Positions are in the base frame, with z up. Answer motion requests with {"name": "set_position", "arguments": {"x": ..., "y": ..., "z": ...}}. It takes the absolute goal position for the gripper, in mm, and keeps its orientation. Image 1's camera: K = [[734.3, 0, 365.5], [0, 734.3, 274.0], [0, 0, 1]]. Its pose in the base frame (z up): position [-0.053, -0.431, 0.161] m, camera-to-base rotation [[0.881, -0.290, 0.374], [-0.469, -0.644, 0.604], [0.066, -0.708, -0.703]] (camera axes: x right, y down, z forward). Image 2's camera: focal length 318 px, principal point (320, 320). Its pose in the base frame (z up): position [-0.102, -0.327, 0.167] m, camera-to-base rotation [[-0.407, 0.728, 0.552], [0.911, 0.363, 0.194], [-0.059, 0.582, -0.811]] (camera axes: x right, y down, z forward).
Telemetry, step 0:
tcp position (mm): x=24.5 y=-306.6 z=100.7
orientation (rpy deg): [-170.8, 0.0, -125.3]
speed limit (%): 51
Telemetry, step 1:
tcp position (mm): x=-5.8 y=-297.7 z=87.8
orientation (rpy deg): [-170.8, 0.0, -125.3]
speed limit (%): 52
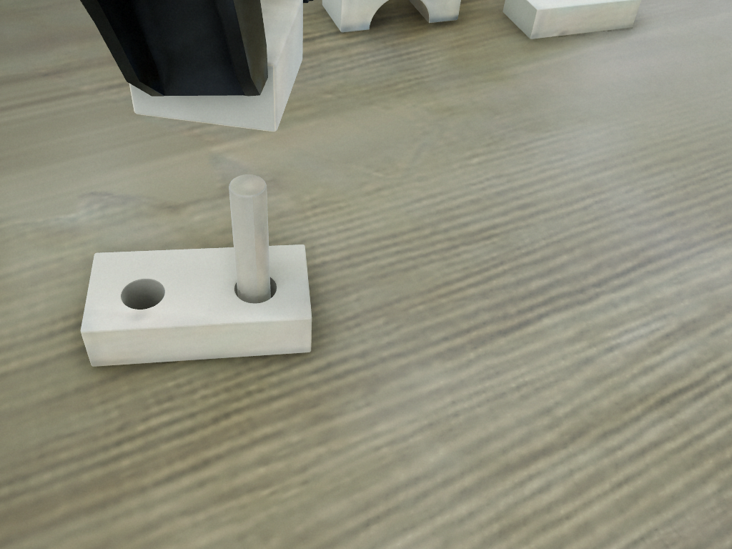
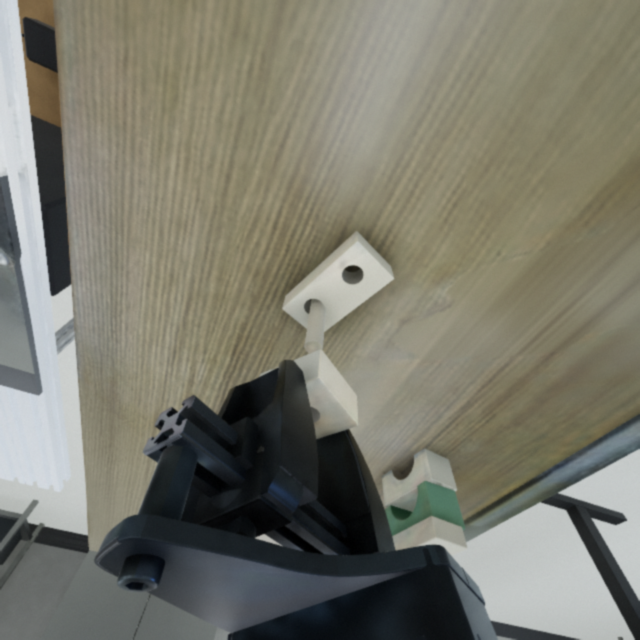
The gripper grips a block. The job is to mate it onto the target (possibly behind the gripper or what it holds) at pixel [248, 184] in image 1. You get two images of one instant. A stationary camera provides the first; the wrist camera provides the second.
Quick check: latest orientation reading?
[-170.8, 0.0, -125.3]
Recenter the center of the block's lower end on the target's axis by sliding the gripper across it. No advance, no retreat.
{"name": "set_position", "arguments": {"x": -1.2, "y": -296.4, "z": 87.8}}
